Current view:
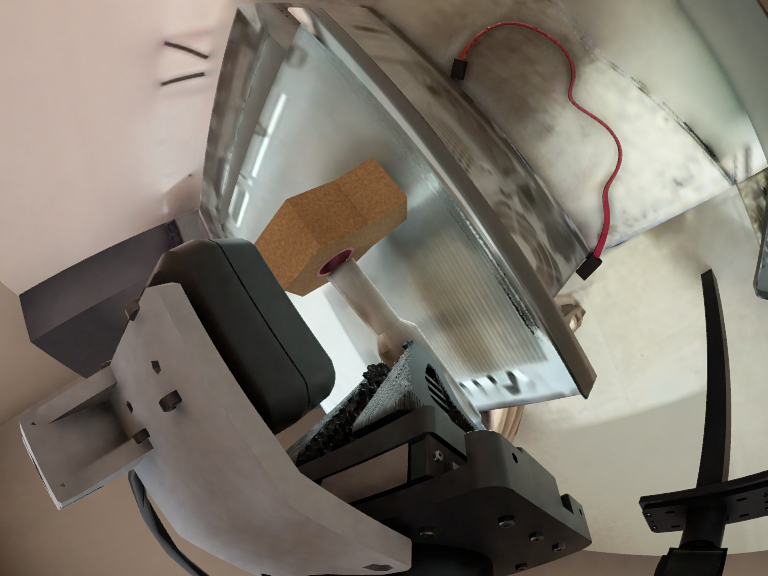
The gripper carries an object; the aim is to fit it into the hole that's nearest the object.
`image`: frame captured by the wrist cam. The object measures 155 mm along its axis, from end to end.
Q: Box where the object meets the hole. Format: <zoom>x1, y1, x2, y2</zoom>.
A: <zoom>280, 200, 440, 360</zoom>
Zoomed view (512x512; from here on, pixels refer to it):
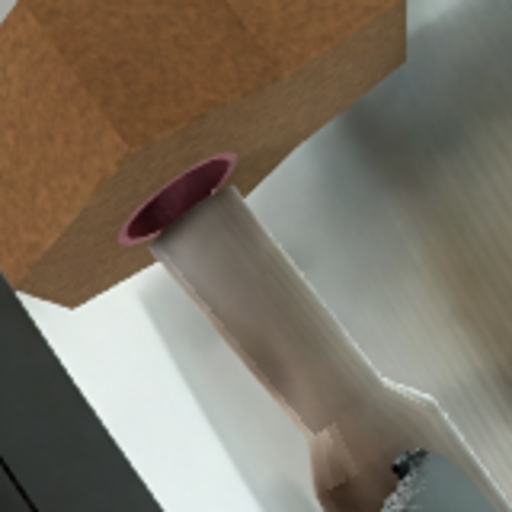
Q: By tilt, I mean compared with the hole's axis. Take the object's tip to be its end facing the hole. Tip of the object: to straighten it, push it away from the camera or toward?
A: Away
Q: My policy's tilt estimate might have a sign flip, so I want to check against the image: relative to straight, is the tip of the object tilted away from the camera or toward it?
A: The tip is tilted toward the camera.
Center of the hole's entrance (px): (178, 199)
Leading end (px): (189, 214)
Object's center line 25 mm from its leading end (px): (282, 342)
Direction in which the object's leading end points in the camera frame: [-0.60, -0.80, 0.04]
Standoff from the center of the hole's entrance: 2.5 mm
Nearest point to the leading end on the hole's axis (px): (187, 211)
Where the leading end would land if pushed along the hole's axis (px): (180, 202)
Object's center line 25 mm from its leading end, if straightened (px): (282, 341)
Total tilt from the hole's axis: 5 degrees
